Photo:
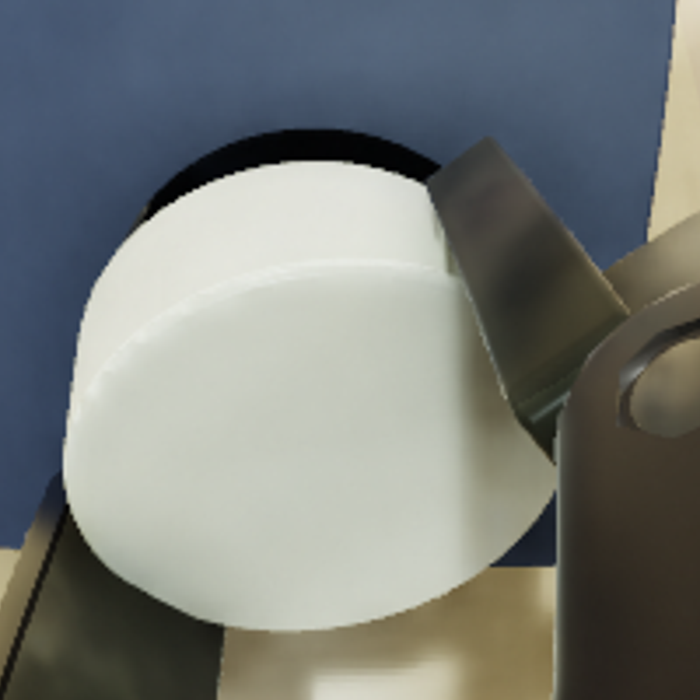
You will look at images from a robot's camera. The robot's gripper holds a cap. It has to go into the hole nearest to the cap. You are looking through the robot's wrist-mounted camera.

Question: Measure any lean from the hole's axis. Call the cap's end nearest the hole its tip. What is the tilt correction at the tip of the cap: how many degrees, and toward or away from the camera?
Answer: 7.1° away from the camera
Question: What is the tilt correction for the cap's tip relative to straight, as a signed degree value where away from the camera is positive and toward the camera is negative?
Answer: +7.1°
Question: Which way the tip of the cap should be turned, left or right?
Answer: It should be turned to the right.
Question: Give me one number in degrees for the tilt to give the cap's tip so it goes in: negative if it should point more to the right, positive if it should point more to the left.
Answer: -11.7°
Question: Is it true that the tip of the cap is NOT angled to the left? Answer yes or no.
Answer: no
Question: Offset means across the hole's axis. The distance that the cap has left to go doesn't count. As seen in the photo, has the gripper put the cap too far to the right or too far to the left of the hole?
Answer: It has put it too far to the left.
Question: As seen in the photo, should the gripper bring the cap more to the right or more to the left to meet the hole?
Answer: It should bring it more to the right.
